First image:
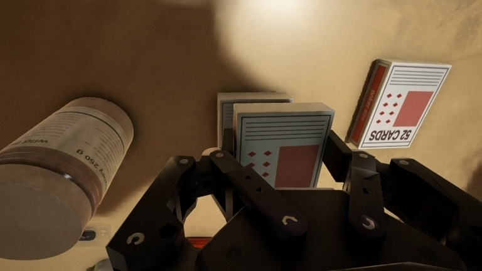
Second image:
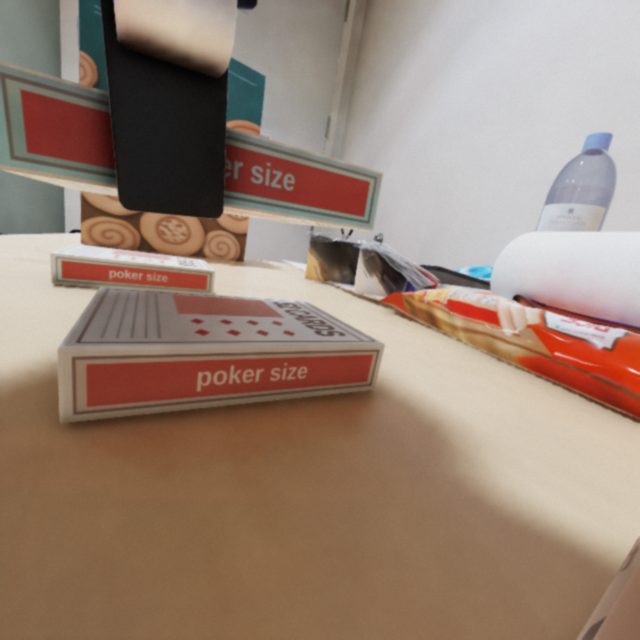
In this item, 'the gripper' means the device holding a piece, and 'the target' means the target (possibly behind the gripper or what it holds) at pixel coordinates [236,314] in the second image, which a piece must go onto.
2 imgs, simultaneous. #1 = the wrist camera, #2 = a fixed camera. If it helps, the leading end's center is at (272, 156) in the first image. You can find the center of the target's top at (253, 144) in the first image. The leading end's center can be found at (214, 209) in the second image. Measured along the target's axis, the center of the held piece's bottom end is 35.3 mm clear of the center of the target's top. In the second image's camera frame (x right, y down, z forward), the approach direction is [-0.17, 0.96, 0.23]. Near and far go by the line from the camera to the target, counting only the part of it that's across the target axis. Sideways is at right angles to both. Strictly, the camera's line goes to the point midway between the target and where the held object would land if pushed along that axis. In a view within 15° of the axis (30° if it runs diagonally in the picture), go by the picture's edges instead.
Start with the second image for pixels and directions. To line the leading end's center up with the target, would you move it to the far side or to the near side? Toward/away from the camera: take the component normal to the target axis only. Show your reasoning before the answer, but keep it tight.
The second image: leading end at (214, 209), target at (236, 314)
The first image: leading end at (272, 156), target at (253, 144)
Let g be the gap along the axis, d the offset away from the second image's camera, and s the offset to the right in the second image
s ≈ -11.0 mm
In the second image it looks 35.3 mm out along the axis: 0.97 g + 0.25 d + 0.01 s = 35.3
In the first image it looks 10.5 mm across the axis (right is positive): 0.82 d - 0.58 s = 10.5
Solving: g = 35.2 mm, d = 5.0 mm
=> near side
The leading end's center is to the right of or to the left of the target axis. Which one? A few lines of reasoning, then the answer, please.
Leading end at (214, 209), target at (236, 314)
Gap along the axis ≈ 35.3 mm
Pushed straight on, it lands at (206, 307)
Its miss has a component of 31.0 px left
Scale that way ≈ 2.83 px/mm
Offset = 31.0 / 2.83 = 11.0 mm
=> left
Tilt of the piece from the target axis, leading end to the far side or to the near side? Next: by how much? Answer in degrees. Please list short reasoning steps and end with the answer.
Leading end at (214, 209)
10 mm back along its center line: (215, 178)
If it were straight, that would be at (216, 178)
The difference has a component of 0.1 px to the near side
At about 0.47 px/mm, that's 0.1 / 0.47 = 0.2 mm
Its tail end leans asin(0.2 / 10) = 1° that way, so its leading end points to the far side
=> far side, 1°
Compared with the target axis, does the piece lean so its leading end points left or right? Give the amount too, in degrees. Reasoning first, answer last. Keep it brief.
Leading end at (214, 209)
10 mm back along its center line: (215, 178)
If it were straight, that would be at (216, 178)
The difference has a component of 1.3 px left
At about 3.18 px/mm, that's 1.3 / 3.18 = 0.4 mm
Its tail end leans asin(0.4 / 10) = 2° that way, so its leading end points right
=> right, 2°
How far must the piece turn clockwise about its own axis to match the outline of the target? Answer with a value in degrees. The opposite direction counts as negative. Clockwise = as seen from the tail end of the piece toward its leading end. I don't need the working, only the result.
0
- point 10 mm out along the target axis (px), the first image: (255, 150)
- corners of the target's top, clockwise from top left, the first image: (218, 99), (294, 98), (279, 178), (218, 183)
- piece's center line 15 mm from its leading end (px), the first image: (278, 167)
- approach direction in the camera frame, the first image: [-0.17, -0.49, 0.86]
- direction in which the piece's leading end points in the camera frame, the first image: [-0.15, -0.45, 0.88]
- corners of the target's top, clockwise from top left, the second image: (98, 286), (307, 300), (387, 344), (53, 348)
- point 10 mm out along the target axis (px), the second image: (239, 287)
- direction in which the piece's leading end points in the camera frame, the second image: [-0.14, 0.95, 0.27]
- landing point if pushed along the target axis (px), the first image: (261, 135)
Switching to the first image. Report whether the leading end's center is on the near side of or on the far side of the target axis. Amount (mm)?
near side, 5.5 mm
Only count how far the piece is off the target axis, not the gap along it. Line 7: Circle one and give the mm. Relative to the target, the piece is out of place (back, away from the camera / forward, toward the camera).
Forward, toward the camera, 5.5 mm
